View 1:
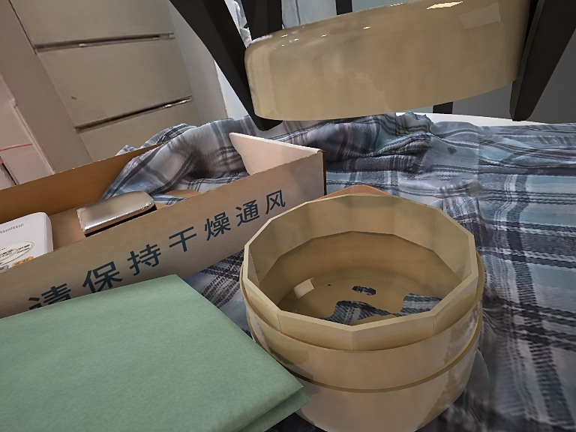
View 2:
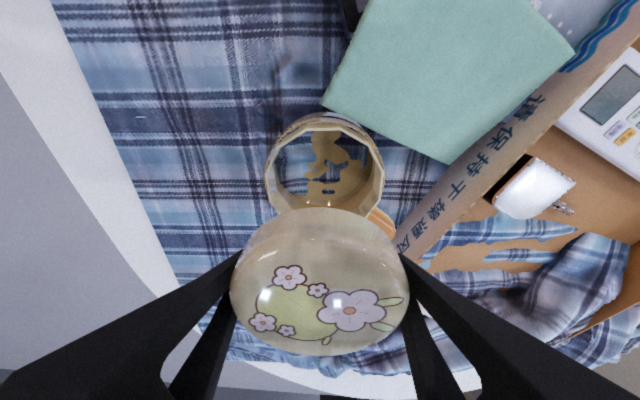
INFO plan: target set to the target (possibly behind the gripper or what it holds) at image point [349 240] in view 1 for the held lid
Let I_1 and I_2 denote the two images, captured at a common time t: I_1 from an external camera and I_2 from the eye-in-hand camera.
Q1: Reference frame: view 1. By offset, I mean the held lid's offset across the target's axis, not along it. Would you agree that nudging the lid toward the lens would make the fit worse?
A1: No
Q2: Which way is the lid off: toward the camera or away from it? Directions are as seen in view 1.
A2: Away from the camera, 25.8 mm.
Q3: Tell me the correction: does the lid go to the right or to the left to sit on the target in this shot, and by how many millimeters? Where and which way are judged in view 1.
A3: To the left, 9.0 millimeters
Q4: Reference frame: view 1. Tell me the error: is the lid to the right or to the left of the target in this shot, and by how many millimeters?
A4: To the right, 9.0 millimeters
